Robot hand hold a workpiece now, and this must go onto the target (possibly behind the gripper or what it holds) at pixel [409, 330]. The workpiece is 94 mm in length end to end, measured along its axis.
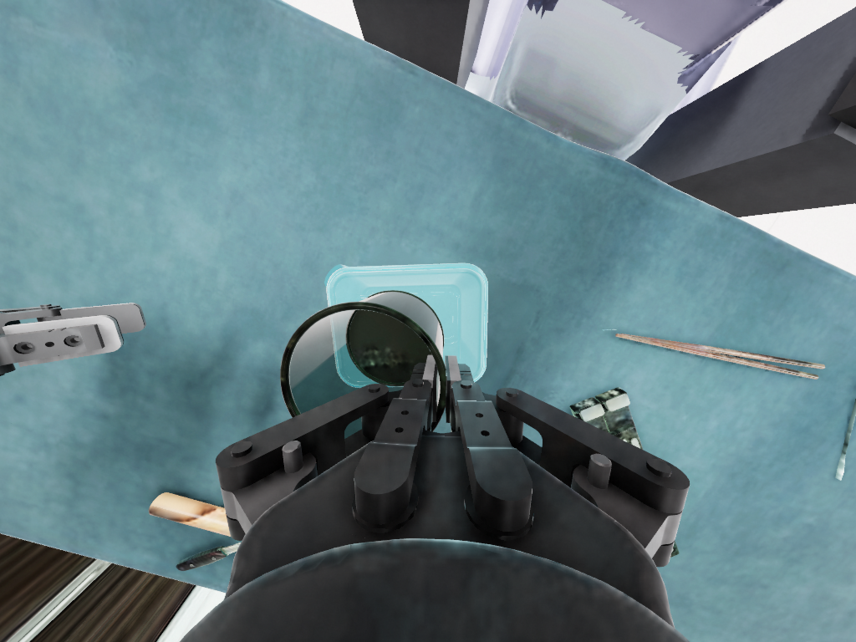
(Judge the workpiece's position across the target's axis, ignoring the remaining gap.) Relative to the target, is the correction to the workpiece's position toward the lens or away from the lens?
Toward the lens
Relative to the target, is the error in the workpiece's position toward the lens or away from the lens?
Away from the lens
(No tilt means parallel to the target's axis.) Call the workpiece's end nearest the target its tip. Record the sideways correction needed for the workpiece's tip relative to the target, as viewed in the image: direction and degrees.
Left, 4°
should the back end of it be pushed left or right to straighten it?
right
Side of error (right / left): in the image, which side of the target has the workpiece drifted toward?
Left
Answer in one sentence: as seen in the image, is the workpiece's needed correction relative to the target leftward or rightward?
Its needed correction is rightward.
